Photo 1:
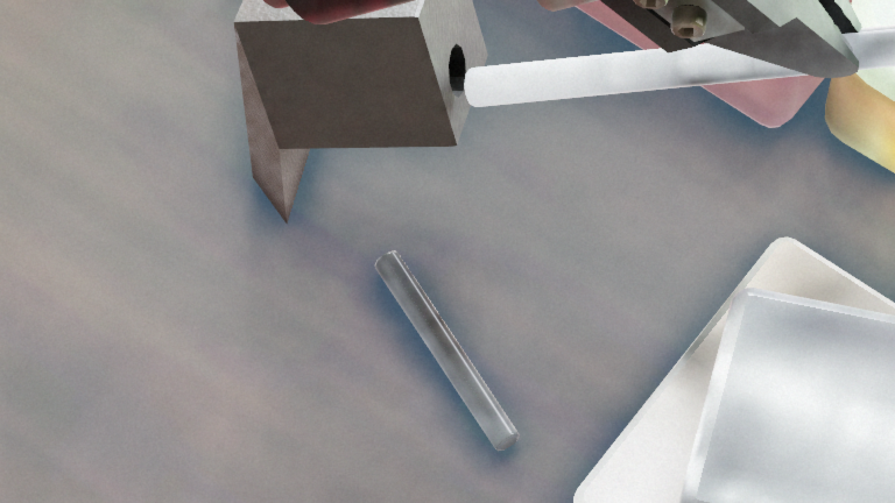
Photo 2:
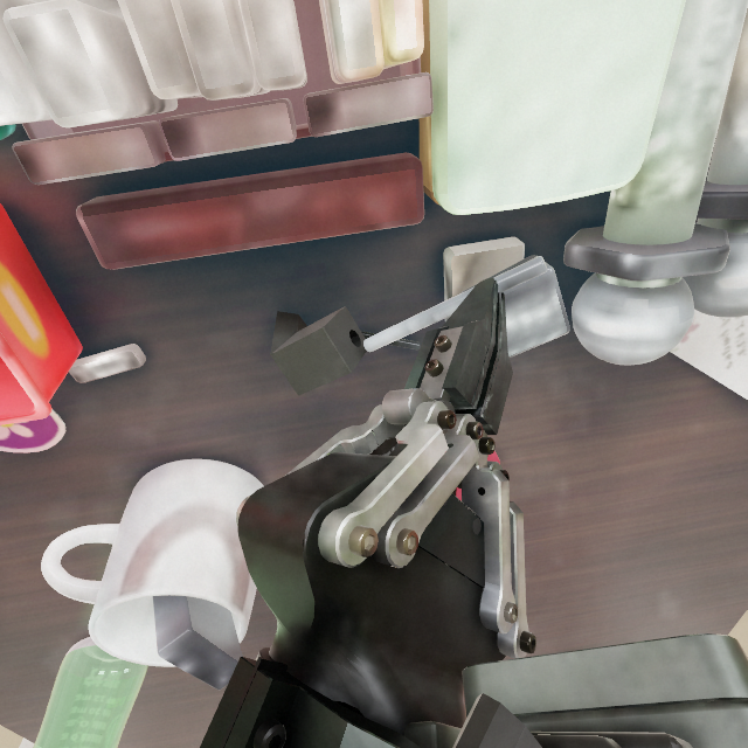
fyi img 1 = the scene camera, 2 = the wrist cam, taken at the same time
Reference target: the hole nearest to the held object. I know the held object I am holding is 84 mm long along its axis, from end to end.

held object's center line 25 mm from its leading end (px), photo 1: (612, 73)
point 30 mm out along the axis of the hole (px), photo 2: (409, 312)
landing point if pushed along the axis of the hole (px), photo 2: (360, 349)
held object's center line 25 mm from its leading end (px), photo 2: (410, 325)
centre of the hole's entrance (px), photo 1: (457, 70)
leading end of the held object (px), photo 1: (469, 87)
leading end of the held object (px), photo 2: (367, 346)
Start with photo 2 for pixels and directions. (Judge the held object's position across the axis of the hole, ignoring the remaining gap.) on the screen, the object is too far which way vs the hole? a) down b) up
a
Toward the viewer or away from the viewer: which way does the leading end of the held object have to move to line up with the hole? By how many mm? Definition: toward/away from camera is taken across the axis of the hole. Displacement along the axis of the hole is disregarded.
0 mm
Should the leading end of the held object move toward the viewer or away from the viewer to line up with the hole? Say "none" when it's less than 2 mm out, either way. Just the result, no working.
none
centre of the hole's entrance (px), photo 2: (355, 338)
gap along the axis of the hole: 4 mm
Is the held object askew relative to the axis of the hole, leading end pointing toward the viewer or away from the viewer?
away
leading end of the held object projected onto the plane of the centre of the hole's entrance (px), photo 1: (448, 88)
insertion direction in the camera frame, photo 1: [-0.95, 0.00, 0.33]
